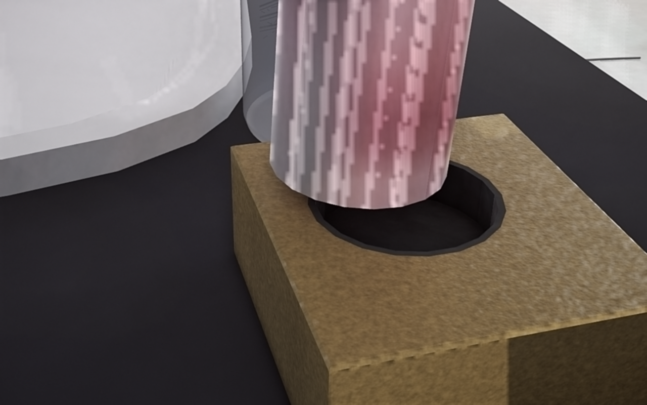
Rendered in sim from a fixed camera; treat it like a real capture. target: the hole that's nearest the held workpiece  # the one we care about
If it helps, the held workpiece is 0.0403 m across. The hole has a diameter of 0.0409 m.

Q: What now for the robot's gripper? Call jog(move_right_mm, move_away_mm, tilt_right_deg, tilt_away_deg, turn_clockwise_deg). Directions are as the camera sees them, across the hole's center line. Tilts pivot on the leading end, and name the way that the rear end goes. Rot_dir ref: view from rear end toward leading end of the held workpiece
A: jog(11.4, -5.8, -3, -1, 0)
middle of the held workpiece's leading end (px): (358, 162)
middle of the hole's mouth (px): (406, 199)
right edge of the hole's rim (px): (498, 205)
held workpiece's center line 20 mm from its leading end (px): (366, 82)
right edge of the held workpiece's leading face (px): (446, 172)
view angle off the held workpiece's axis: 62°
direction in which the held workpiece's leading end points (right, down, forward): [-0.08, 0.86, 0.51]
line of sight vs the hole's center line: 59°
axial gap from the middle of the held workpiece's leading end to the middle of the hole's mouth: 5.4 mm
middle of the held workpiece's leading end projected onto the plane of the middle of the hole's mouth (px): (357, 183)
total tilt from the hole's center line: 3°
